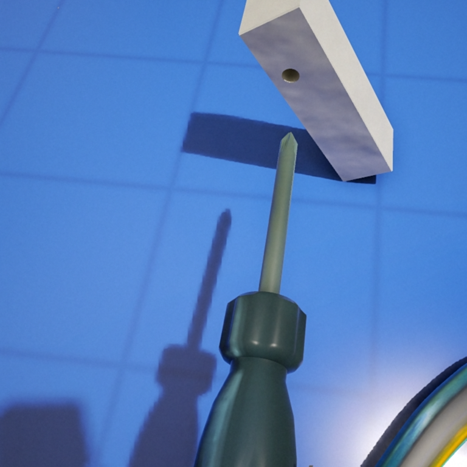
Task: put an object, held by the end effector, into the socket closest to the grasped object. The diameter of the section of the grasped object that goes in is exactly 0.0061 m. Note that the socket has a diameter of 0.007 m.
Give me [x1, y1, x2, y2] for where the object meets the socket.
[180, 50, 380, 250]
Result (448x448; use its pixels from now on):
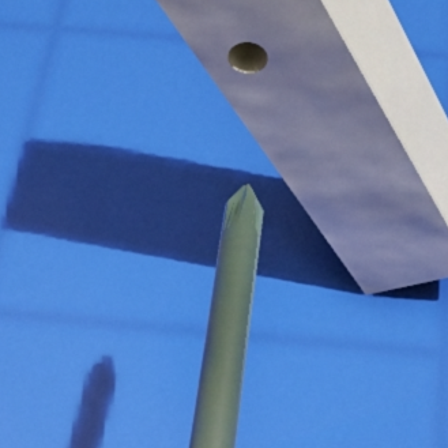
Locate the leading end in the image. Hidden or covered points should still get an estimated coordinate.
(247, 187)
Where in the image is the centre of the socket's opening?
(247, 58)
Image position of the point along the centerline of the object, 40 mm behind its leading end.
(220, 386)
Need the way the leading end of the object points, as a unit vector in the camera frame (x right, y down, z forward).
[0.16, -0.82, 0.55]
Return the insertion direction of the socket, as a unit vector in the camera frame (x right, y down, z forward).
[0.17, -0.87, 0.46]
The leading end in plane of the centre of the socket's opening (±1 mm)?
no
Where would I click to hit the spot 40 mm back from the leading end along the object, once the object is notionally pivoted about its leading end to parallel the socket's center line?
(215, 402)
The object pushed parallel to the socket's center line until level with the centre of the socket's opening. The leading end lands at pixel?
(265, 63)
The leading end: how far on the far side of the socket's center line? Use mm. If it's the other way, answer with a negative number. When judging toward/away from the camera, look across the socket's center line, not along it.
1
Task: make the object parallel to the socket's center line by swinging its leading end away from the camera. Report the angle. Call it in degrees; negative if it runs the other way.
-6
